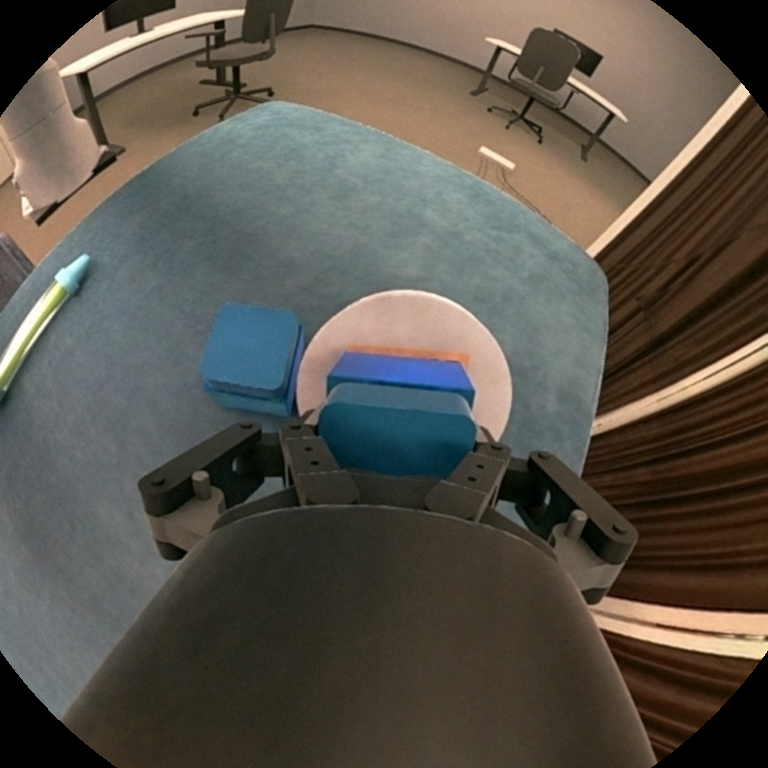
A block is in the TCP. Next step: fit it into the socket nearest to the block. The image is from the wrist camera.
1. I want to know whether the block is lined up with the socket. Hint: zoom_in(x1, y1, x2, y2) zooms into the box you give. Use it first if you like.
zoom_in(310, 330, 550, 570)
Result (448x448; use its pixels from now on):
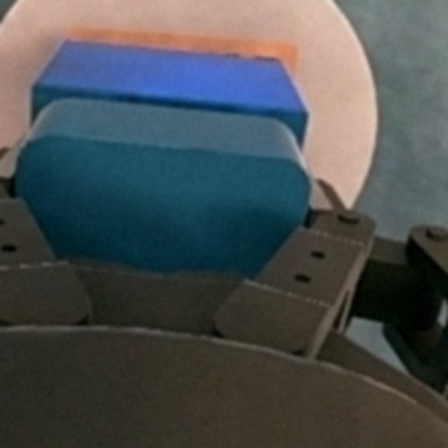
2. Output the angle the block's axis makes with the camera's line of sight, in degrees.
26.0
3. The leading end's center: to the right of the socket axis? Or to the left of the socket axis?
Left
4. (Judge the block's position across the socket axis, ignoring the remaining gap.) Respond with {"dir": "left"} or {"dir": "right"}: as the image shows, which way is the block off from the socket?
{"dir": "left"}
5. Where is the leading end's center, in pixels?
(163, 151)
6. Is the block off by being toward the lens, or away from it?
Toward the lens, 7.2 mm.
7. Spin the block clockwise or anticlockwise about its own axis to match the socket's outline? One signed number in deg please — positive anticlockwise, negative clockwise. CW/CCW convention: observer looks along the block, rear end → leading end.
1.5
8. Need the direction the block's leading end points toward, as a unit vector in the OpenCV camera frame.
[0.07, -0.36, 0.93]
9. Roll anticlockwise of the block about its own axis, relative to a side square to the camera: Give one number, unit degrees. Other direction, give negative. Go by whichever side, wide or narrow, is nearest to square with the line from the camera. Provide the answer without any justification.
-1.5
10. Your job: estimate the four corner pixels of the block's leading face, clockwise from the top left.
(61, 39), (285, 61), (250, 247), (56, 227)
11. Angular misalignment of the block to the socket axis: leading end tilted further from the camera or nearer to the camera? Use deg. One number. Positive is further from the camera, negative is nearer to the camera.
0.4
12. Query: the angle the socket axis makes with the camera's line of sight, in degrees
25.4
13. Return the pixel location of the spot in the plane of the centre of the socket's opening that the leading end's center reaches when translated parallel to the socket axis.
(166, 121)
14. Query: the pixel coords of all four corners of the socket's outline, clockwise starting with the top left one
(81, 43), (281, 58), (255, 228), (78, 213)
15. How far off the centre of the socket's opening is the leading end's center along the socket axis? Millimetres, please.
22.2 mm
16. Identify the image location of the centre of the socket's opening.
(174, 141)
